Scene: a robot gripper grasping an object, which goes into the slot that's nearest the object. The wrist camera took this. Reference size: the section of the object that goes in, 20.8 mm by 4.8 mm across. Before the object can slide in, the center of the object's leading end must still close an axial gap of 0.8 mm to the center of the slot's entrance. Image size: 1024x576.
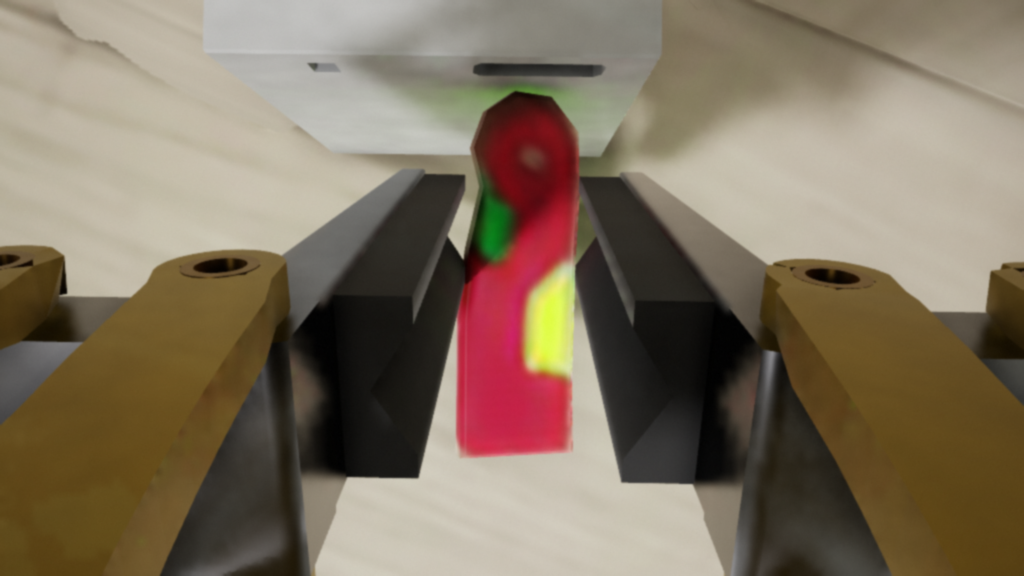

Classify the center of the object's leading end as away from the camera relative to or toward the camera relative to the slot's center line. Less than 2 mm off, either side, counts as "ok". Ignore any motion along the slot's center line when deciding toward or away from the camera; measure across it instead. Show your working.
Leading end at [527, 92], slot at [538, 70]
Gap along the axis ≈ 0.8 mm
Pushed straight in, it lands at [527, 87]
Its miss has a component of 17.5 px away from the camera
Scale that way ≈ 1.75 px/mm
Offset = 17.5 / 1.75 = 10.0 mm
So: away

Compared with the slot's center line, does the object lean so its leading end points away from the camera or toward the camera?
toward

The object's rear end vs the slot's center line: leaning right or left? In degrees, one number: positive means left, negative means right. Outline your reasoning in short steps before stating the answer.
Leading end at [527, 92]
50 mm back along its center line: [520, 353]
If it were straight, that would be at [523, 364]
The difference has a component of 4.7 px left
At about 5.25 px/mm, that's 4.7 / 5.25 = 0.9 mm
Its rear end leans asin(0.9 / 50) = 1° that way, so its leading end points right
So: 1

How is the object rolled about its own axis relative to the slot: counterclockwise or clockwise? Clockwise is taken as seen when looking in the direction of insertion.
clockwise

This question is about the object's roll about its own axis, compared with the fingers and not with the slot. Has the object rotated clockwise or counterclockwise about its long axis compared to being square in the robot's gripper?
clockwise
